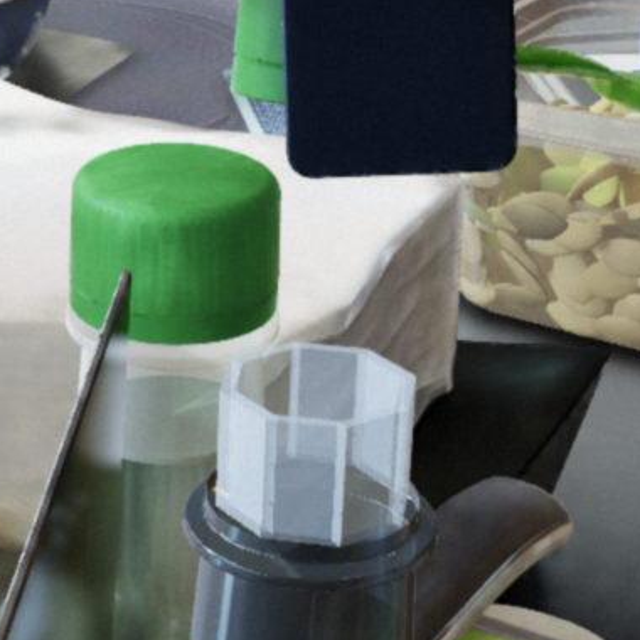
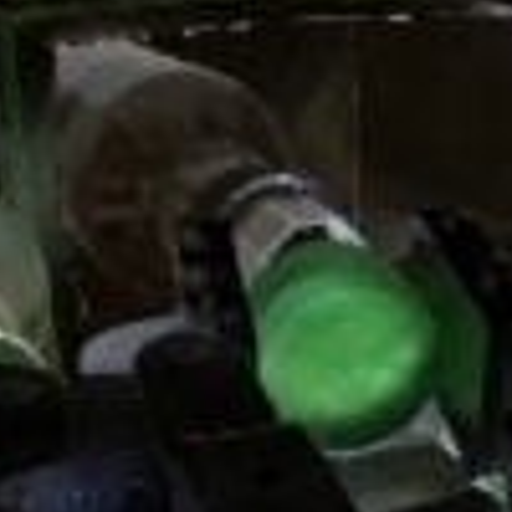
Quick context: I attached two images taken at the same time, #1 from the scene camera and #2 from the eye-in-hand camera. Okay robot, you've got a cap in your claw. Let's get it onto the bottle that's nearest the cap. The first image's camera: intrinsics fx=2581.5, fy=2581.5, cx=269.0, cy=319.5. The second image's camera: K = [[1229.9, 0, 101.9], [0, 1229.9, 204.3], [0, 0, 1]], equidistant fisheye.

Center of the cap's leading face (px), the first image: (356, 104)
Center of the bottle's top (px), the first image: (318, 382)
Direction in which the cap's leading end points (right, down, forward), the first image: [-0.10, 0.98, 0.17]
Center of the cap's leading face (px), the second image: (325, 328)
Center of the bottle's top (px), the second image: (314, 275)
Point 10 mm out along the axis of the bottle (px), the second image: (340, 294)
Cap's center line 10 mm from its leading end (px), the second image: (338, 353)
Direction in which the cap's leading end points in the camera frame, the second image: [0.01, -0.22, 0.97]
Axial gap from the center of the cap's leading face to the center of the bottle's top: 26.6 mm
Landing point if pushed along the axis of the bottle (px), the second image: (255, 273)
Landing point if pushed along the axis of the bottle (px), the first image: (343, 342)
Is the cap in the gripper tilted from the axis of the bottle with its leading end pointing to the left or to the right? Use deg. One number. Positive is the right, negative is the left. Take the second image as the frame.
15
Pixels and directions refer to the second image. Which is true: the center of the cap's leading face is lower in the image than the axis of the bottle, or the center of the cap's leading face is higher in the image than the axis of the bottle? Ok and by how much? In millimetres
Higher, 1.3 mm
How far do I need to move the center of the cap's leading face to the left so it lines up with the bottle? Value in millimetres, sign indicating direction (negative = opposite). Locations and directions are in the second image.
-10.2
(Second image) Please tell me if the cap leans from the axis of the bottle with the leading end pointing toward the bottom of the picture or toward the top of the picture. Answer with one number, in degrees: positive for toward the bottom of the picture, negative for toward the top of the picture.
2
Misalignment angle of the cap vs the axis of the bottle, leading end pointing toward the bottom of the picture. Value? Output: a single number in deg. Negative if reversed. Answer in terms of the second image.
2
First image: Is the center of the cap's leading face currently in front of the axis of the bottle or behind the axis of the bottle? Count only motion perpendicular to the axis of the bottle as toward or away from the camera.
Behind
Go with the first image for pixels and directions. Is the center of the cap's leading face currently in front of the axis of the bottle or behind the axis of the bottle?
Behind
